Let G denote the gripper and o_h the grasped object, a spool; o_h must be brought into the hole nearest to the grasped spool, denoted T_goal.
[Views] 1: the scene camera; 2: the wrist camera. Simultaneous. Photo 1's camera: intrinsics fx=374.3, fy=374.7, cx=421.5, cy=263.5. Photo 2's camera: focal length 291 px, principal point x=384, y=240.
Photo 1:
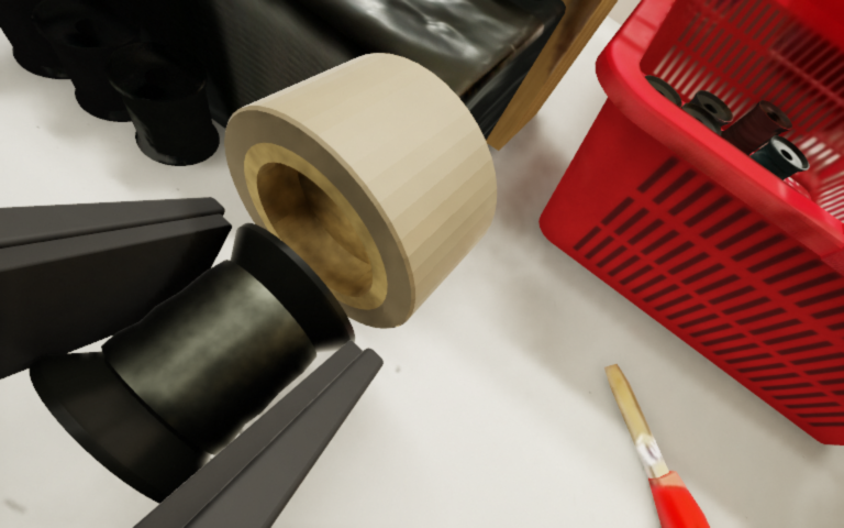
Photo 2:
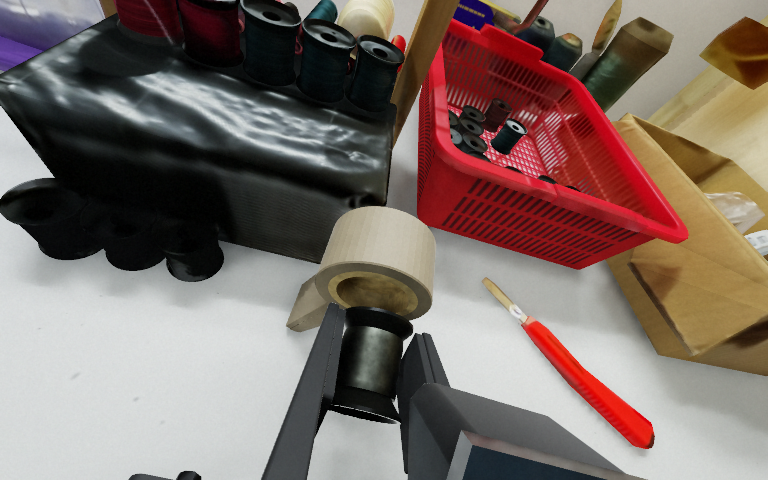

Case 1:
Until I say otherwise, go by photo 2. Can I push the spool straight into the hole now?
Not yet. Swing the spool's rear end 3° toward the camera, pivoting on its leading end. Move the spool 4.1 mm left and 5.2 mm toward the camera. Then push it straight in.
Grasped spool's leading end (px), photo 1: x=297, y=289
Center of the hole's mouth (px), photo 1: x=312, y=236
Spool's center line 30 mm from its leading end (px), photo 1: x=147, y=413
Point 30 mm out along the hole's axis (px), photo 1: x=168, y=342
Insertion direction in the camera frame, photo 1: [0.59, -0.60, 0.54]
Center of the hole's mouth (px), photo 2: x=372, y=297
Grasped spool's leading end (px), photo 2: x=377, y=322
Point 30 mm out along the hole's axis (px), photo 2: x=356, y=370
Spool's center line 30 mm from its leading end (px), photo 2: x=360, y=401
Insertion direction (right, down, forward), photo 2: [0.17, -0.77, 0.62]
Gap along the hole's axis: 8.6 mm
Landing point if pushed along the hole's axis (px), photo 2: x=380, y=304
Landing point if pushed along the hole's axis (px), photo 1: x=329, y=262
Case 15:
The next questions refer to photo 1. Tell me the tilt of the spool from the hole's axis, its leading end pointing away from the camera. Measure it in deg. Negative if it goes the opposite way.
-3
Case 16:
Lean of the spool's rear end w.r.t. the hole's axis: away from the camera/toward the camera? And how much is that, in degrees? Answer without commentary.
Away, 3°
